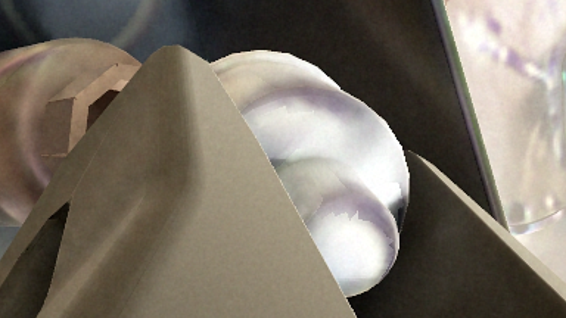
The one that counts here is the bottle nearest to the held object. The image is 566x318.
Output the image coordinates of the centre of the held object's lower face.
(253, 159)

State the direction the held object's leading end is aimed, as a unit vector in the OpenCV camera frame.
[-0.23, -0.19, 0.95]

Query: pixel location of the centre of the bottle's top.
(135, 134)

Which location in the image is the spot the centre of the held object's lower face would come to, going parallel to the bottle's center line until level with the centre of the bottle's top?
(173, 161)

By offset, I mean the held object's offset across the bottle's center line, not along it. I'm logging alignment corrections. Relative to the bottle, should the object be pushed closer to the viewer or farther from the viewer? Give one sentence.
It should be pushed closer to the viewer.

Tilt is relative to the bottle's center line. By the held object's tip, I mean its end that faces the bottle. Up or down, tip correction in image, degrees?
Down 14°

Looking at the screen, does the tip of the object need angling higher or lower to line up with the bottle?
Lower

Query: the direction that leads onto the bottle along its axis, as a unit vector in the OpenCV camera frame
[-0.44, 0.06, 0.89]

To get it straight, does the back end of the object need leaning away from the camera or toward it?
Away from the camera

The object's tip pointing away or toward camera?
away

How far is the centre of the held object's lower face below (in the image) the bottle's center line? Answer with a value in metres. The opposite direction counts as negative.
0.0026

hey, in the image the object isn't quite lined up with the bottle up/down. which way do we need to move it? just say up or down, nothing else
up
